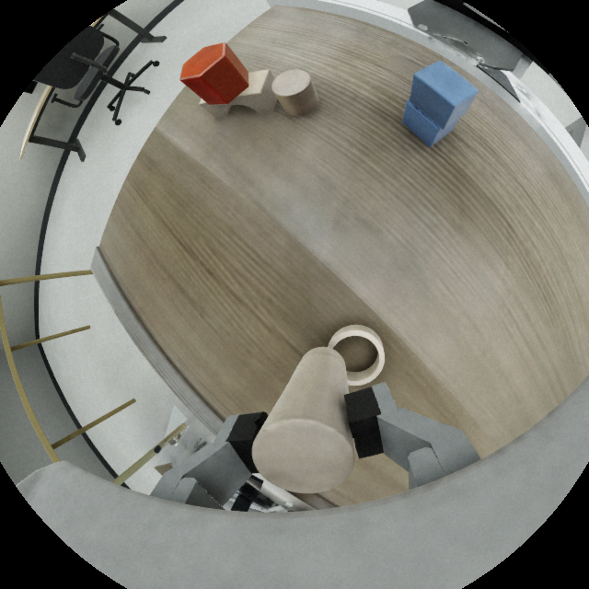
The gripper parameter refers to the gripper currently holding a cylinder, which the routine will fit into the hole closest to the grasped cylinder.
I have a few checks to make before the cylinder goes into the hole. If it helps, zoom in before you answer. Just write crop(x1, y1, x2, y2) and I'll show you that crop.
crop(170, 250, 440, 520)
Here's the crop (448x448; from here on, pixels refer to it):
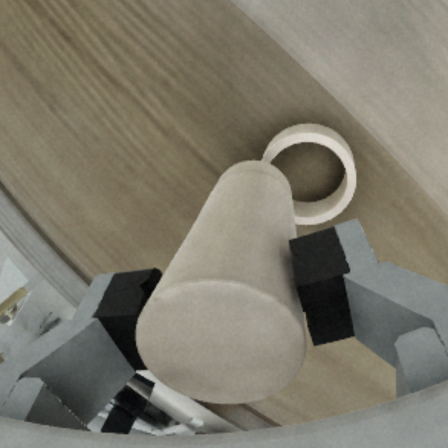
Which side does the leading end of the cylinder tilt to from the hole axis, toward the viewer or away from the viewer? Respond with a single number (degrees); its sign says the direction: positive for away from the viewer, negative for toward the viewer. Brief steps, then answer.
If it were straight, the cylinder would be seen about 28° from end-on
It's seen about 18° from end-on
Its rear end leans 28 - 18 = 10° toward the viewer, so its leading end points away from the viewer
Answer: +10
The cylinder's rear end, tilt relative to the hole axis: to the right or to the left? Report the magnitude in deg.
5° right
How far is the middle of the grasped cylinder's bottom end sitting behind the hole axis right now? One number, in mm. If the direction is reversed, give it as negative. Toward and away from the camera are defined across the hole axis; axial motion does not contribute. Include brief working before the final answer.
Leading end at (252, 197), hole at (306, 181)
Gap along the axis ≈ 13.1 mm
Pushed straight in, it lands at (258, 184)
Its miss has a component of 14.2 px away from the viewer
Scale that way ≈ 2.25 px/mm
Offset = 14.2 / 2.25 = 6.3 mm
Answer: +6.3
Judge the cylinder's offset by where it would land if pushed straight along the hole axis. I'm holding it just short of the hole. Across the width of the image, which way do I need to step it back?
To the right.
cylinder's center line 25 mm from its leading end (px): (248, 221)
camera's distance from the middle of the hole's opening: 15.8 cm
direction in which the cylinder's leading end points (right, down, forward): [0.17, 0.02, 0.99]
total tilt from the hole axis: 11°
